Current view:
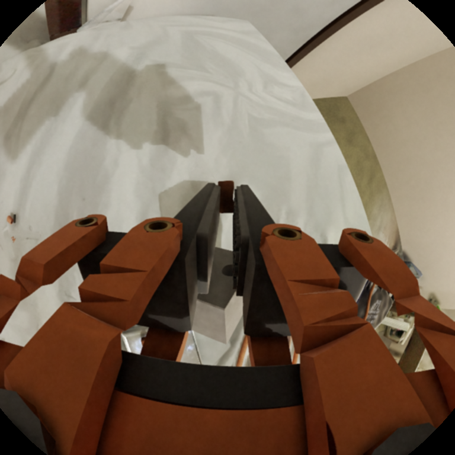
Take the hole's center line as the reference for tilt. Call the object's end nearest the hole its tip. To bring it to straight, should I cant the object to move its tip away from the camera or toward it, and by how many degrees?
Tip away from the camera, 15°

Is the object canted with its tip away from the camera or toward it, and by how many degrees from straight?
Tip toward the camera, 15°

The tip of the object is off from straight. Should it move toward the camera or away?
away

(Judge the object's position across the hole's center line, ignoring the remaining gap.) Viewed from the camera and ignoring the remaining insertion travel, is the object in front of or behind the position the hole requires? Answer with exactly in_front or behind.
behind

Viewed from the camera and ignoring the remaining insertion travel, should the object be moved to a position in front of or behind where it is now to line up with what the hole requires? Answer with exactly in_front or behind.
in_front

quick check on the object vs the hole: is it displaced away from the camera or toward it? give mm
away from the camera, 9.1 mm

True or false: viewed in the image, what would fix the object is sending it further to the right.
True

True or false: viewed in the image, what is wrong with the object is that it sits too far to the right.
False
